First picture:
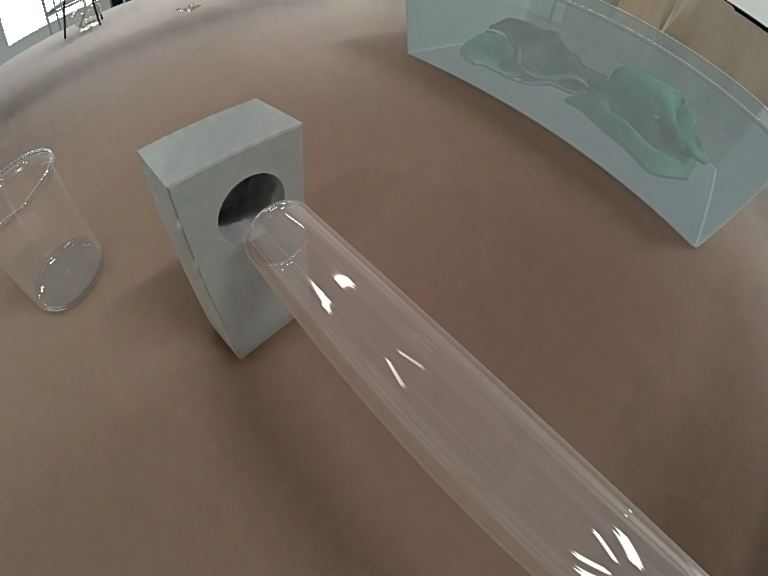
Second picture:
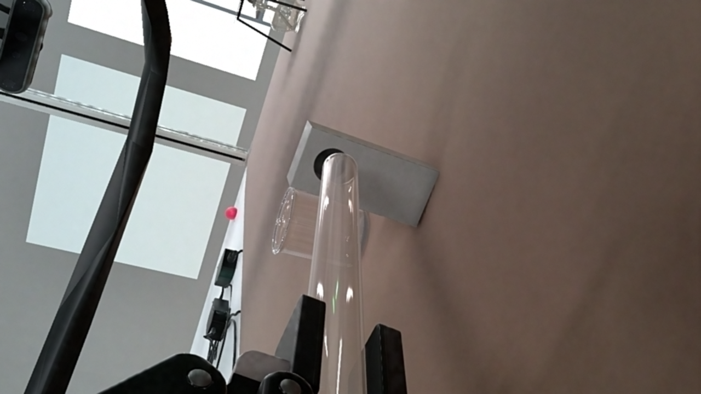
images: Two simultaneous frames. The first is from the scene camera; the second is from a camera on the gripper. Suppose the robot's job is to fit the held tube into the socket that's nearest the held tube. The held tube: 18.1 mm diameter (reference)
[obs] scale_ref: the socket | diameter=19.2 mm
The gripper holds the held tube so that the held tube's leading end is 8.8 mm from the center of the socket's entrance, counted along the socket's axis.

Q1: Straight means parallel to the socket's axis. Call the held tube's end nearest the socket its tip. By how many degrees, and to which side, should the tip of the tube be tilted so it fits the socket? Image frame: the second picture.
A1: 10° to the left

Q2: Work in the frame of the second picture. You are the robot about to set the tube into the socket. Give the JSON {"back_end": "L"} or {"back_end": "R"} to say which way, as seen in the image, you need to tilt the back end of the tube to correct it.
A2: {"back_end": "R"}

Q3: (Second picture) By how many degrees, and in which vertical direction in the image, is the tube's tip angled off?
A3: 5° up

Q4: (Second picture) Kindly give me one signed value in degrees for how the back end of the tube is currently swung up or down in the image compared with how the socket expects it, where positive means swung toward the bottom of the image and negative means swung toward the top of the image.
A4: +5°

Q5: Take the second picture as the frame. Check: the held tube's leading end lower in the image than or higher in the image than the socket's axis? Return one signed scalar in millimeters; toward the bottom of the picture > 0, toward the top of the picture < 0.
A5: -0.3

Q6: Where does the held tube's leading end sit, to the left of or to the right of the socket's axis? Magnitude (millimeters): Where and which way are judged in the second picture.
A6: 3.1 mm right

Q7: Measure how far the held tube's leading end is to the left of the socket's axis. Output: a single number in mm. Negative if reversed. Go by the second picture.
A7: -3.1

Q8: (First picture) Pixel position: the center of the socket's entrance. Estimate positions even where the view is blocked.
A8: [252, 209]

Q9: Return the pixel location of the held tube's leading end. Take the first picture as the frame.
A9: [280, 233]

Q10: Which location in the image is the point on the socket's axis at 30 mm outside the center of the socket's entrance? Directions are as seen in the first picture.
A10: [338, 284]

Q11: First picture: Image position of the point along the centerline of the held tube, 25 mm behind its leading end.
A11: [341, 300]

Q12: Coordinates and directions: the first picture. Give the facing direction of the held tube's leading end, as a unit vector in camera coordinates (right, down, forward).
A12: [-0.64, -0.59, 0.50]

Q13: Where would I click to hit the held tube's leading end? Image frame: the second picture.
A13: [340, 169]

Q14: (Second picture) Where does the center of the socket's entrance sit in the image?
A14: [331, 166]

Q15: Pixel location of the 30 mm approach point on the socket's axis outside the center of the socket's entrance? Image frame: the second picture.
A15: [340, 181]

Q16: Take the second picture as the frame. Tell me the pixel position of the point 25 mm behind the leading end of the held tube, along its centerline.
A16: [339, 187]

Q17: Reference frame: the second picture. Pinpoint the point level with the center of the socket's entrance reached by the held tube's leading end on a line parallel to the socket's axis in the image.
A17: [337, 165]

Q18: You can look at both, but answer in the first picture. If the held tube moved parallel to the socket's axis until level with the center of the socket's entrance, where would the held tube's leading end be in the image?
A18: [259, 215]
